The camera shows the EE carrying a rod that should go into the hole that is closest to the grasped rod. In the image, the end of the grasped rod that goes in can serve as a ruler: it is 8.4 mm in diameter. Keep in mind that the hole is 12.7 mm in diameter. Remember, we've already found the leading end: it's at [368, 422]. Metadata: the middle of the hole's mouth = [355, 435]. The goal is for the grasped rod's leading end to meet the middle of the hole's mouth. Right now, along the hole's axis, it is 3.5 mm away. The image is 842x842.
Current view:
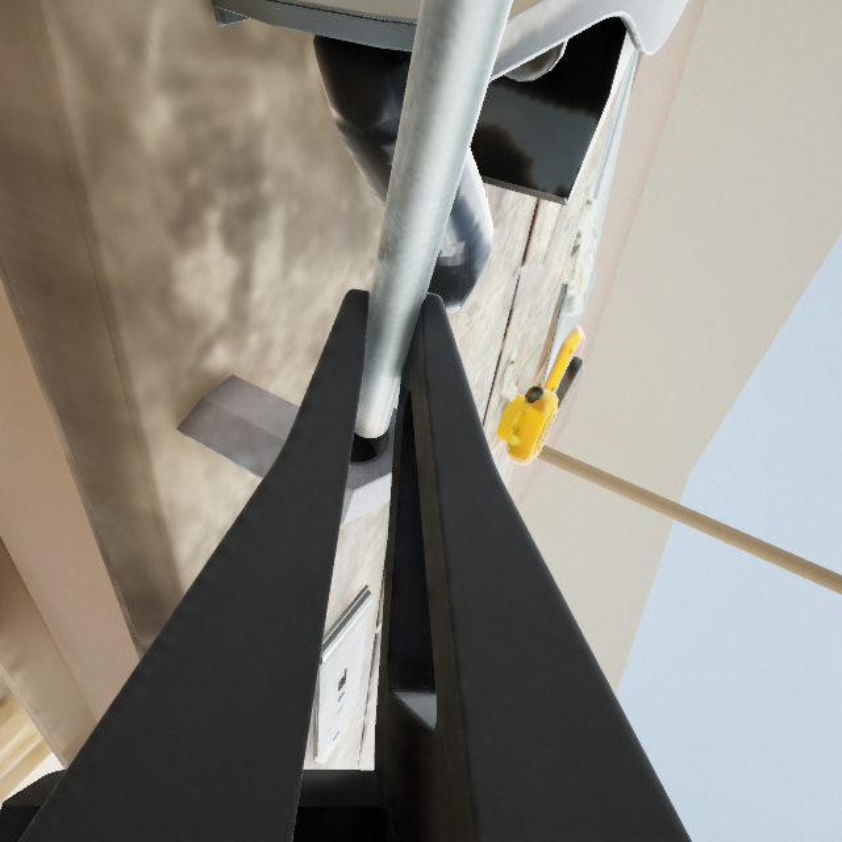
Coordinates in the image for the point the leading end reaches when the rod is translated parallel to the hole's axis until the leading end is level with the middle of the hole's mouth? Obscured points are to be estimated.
[366, 430]
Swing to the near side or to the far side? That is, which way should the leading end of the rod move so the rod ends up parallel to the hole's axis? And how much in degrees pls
3 degrees to the far side
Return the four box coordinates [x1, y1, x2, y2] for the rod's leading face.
[348, 406, 388, 440]
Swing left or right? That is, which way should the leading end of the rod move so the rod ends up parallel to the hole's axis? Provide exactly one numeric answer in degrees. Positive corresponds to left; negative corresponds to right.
+2
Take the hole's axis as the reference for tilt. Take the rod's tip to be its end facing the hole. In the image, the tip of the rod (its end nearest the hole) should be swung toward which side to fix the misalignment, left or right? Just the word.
left
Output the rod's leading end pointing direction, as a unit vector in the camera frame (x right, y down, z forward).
[-0.20, 0.52, 0.83]
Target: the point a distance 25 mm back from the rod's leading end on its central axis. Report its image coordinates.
[386, 348]
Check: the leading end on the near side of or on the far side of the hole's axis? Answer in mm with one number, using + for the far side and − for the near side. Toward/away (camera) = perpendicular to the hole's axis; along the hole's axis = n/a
+1.8
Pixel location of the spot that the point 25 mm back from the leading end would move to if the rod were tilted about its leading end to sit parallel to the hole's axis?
[389, 355]
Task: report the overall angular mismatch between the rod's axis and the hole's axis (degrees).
4
